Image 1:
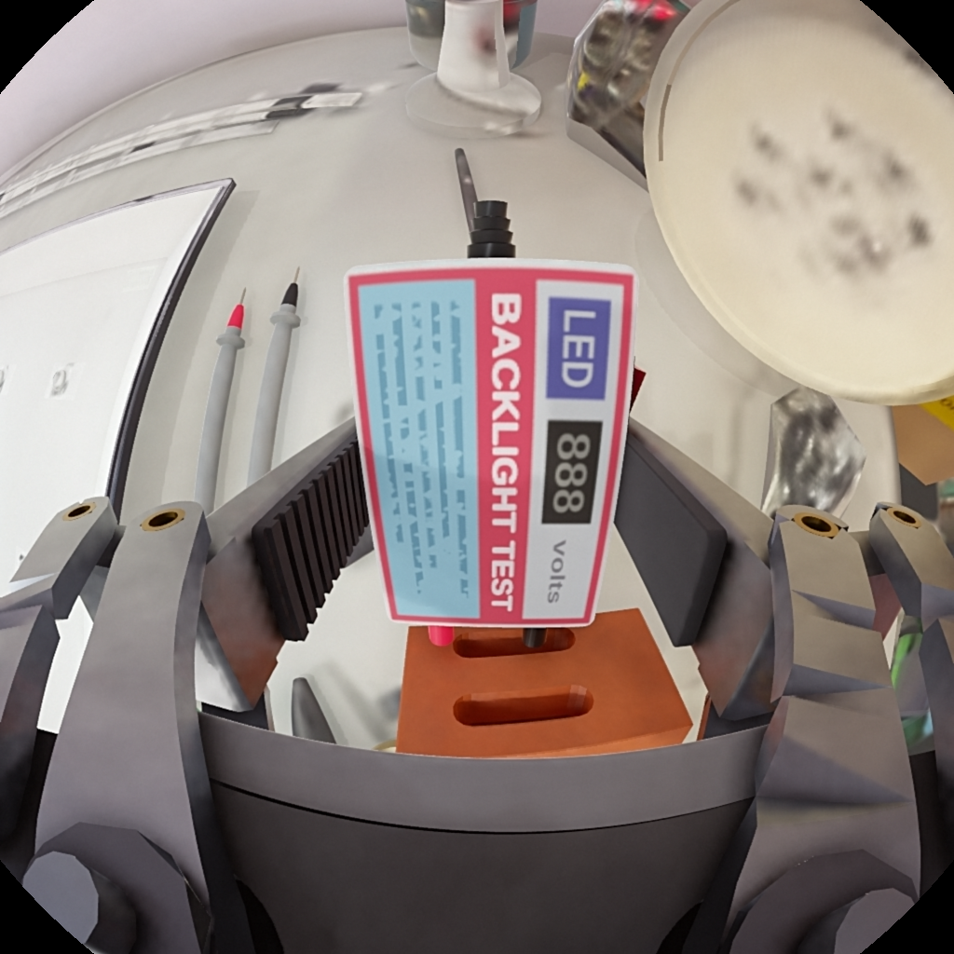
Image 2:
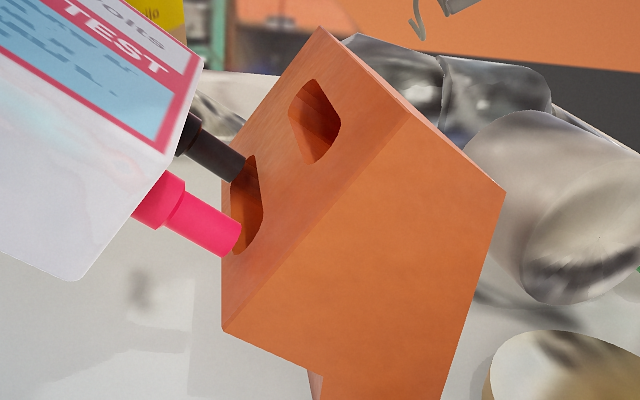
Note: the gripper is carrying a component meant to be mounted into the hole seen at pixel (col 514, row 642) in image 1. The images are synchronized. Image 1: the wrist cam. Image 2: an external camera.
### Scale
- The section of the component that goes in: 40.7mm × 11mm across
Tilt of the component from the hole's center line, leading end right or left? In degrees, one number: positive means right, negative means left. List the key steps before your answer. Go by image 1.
Leading end at [487, 638]
50 mm back along its center line: [488, 506]
If it were straight, that would be at [483, 505]
The difference has a component of 4.3 px right
At about 3.88 px/mm, that's 4.3 / 3.88 = 1.1 mm
Its back end leans asin(1.1 / 50) = 1° that way, so its leading end points left
So: -1

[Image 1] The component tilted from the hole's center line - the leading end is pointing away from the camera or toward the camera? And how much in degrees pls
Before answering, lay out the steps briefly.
If it were straight, the component would be seen about 43° from end-on
It's seen about 42° from end-on
Its back end leans 43 - 42 = 1° toward the camera, so its leading end points away from the camera
So: Away, 1 deg

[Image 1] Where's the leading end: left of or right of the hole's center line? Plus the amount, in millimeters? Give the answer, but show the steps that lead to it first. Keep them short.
Leading end at [487, 638], hole at [514, 642]
Gap along the axis ≈ 4.9 mm
Pushed straight in, it lands at [488, 648]
Its miss has a component of 26.6 px left
Scale that way ≈ 2.99 px/mm
Offset = 26.6 / 2.99 = 8.9 mm
So: Left, 8.9 mm

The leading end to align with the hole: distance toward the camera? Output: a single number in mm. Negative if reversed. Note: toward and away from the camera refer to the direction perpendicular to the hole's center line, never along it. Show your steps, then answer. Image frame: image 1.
Image 1: leading end at [487, 638], hole at [514, 642]
Image 2: leading end at [233, 201], hole at [244, 199]
Let g be the gap along the axis, d the offset away from image 1's camera, and s the offset to the right in image 1
s ≈ -8.9 mm
In image 1 it looks 1.0 mm out along the axis: 0.67 g + 0.74 d + 0.03 s = 1.0
In image 2 it looks 1.9 mm out along the axis: 0.95 g + 0.14 d + 0.27 s = 1.9
Solving: g = 4.9 mm, d = -2.8 mm
So: -2.8

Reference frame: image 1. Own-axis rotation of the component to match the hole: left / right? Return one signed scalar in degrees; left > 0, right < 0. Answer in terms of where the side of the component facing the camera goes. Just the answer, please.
-5

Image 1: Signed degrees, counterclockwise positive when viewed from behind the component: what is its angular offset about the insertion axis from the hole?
-5
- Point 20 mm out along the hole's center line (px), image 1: [515, 598]
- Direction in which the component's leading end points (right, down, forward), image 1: [0.01, 0.90, 0.44]
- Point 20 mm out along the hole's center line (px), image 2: [173, 156]
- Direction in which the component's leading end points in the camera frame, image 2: [0.76, 0.51, 0.41]
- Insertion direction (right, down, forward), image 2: [0.76, 0.49, 0.42]
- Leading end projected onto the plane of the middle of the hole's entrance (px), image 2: [251, 211]
